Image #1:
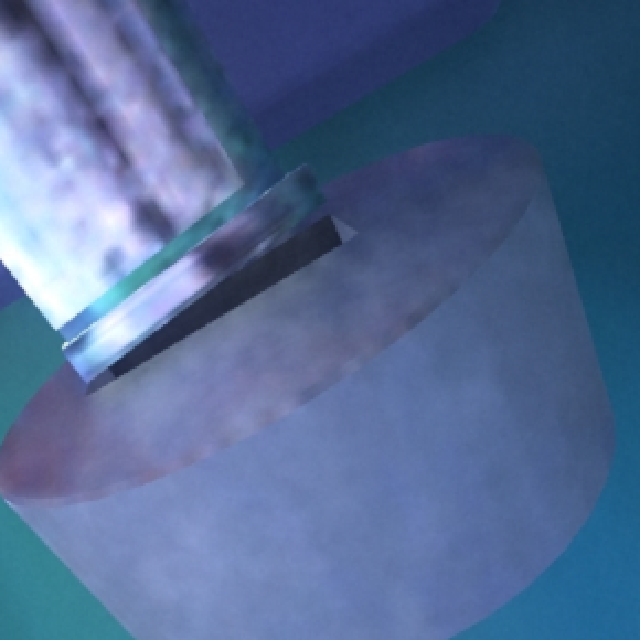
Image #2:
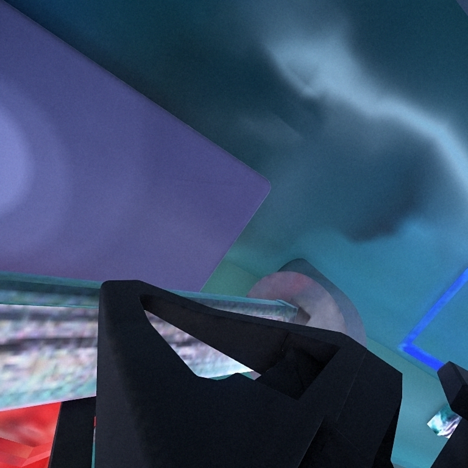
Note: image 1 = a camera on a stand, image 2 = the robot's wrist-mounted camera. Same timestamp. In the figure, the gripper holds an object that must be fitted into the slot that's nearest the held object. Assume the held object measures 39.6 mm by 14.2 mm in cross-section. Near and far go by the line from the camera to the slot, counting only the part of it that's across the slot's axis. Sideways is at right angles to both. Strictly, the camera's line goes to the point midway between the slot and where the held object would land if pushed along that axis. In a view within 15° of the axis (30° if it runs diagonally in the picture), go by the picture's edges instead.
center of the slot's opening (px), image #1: (205, 307)
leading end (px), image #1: (194, 294)
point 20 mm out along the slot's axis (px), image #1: (128, 182)
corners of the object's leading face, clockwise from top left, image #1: (85, 370), (287, 215), (330, 199), (86, 384)
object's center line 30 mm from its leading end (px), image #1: (64, 100)
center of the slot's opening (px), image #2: (283, 332)
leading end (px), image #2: (281, 334)
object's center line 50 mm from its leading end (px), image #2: (219, 335)
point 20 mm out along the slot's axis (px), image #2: (265, 334)
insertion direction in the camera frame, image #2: [0.68, 0.25, 0.69]
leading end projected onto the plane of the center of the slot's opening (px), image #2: (283, 334)
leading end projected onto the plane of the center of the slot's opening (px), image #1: (203, 309)
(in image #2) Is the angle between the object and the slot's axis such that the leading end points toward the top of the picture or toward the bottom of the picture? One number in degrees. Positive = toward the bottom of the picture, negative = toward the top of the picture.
2.1
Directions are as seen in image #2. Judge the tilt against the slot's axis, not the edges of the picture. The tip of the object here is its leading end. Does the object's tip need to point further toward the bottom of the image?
No
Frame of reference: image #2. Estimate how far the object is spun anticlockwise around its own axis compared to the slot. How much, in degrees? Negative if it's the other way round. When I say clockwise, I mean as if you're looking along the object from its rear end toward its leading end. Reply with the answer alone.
18.4
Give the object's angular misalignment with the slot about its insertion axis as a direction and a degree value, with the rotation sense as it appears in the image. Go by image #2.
anticlockwise 18.4 deg
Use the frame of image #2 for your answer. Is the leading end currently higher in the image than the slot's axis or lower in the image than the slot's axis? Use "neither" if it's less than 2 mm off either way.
neither
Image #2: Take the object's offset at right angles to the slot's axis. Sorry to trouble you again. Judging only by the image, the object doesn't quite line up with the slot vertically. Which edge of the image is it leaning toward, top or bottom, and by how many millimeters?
Bottom, 0.7 mm
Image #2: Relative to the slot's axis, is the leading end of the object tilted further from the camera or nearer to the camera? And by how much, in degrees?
nearer, 5.7 degrees
